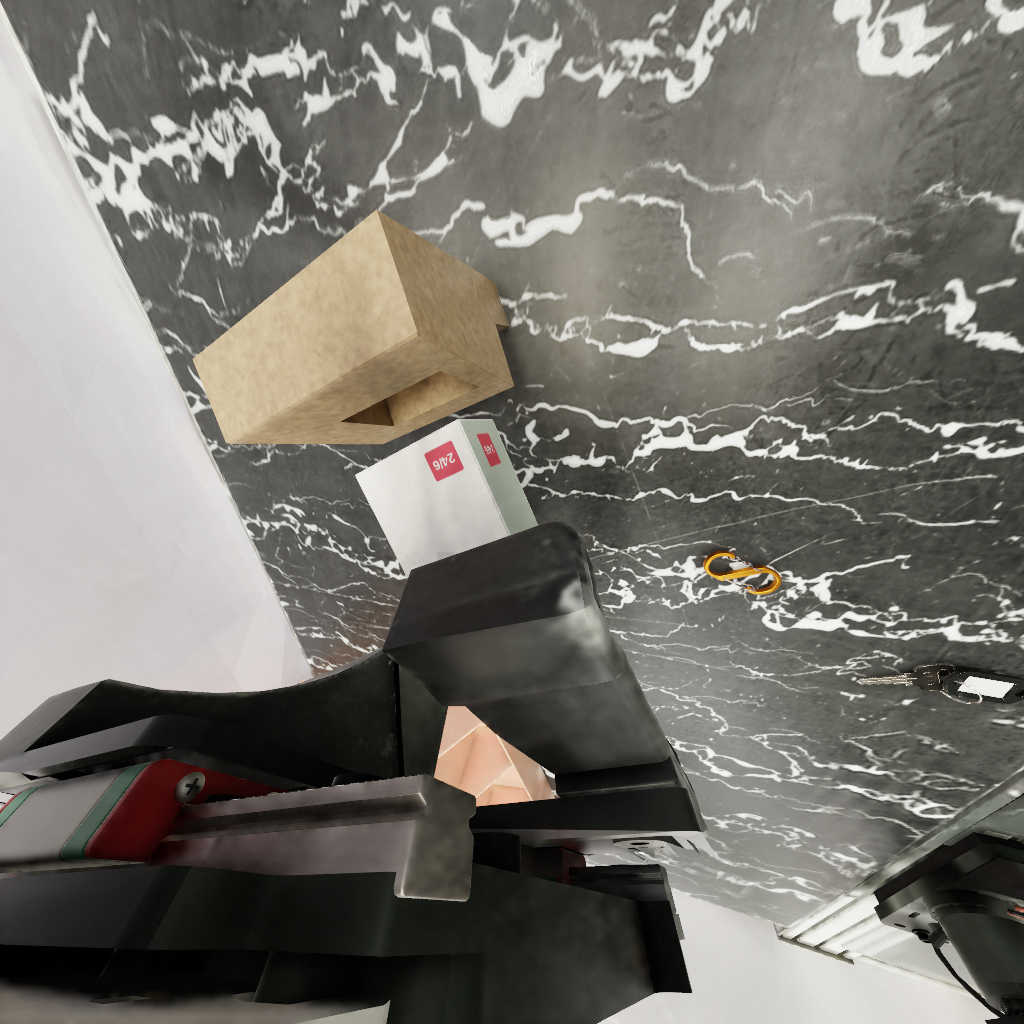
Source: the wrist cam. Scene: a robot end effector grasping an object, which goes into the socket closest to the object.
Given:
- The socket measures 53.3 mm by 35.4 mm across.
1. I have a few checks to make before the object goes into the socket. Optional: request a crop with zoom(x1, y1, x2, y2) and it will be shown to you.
zoom(290, 310, 590, 610)
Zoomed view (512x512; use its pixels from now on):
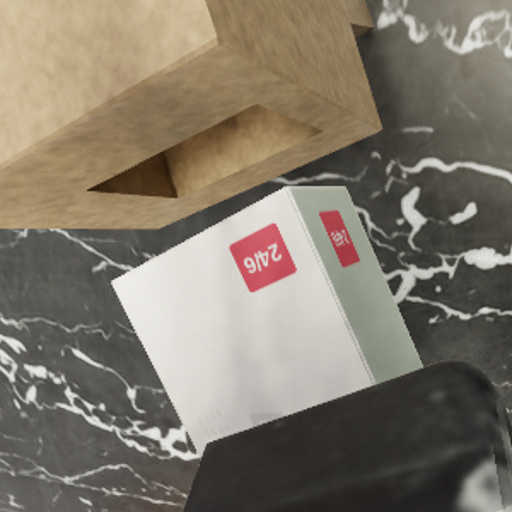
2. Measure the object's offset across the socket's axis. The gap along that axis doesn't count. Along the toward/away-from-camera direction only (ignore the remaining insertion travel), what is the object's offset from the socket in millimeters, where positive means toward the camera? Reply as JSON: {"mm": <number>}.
{"mm": 10.8}
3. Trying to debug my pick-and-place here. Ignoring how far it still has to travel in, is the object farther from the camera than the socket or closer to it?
Closer
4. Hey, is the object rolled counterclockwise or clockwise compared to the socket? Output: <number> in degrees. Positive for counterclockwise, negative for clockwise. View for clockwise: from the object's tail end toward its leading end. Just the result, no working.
0
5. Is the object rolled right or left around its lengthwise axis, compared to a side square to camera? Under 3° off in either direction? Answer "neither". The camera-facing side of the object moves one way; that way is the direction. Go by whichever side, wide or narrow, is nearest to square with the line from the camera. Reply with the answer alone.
left
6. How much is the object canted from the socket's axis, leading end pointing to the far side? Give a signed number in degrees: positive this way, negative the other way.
-1
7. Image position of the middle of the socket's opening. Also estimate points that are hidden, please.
[210, 159]
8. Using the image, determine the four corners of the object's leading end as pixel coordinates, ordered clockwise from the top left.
[108, 281], [287, 184], [346, 185], [196, 262]
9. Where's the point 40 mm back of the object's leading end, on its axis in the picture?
[300, 375]
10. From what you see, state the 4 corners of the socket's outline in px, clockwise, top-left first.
[84, 190], [256, 103], [324, 131], [178, 198]
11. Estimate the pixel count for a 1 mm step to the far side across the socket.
1.2
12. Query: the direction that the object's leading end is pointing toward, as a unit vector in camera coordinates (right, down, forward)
[-0.40, -0.90, -0.14]
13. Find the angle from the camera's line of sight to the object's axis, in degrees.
81°
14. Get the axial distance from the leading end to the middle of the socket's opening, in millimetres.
21.4 mm
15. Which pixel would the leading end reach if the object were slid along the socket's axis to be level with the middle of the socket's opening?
[204, 146]
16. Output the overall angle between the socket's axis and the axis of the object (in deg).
7°
